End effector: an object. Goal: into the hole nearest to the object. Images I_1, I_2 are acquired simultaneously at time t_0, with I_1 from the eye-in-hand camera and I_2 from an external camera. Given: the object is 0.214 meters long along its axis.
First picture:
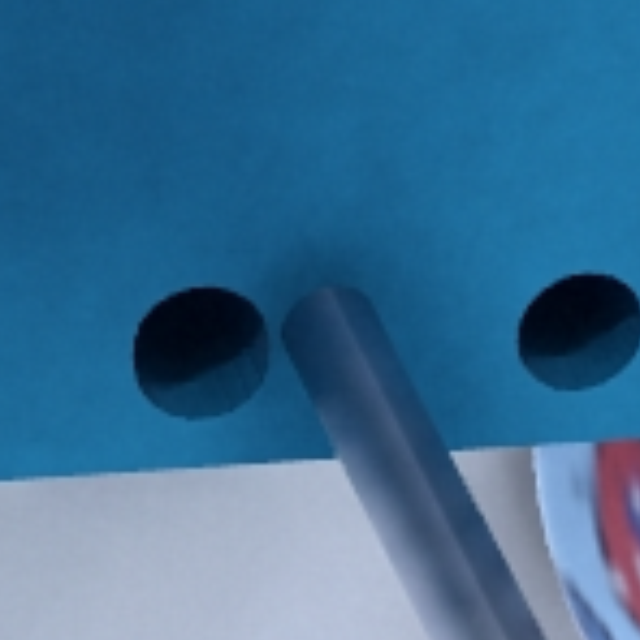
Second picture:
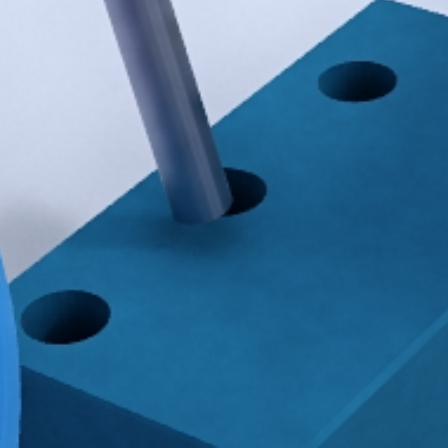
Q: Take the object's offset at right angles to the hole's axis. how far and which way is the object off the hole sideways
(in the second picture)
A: 1.9 mm left
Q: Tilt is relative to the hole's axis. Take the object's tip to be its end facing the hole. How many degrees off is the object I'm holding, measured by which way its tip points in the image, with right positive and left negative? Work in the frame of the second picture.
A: 8.9°
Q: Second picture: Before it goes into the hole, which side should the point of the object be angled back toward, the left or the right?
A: It should be angled back toward the left.
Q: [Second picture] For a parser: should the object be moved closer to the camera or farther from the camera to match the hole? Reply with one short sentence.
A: It should be moved farther from the camera.
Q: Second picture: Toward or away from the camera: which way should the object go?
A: Away from the camera
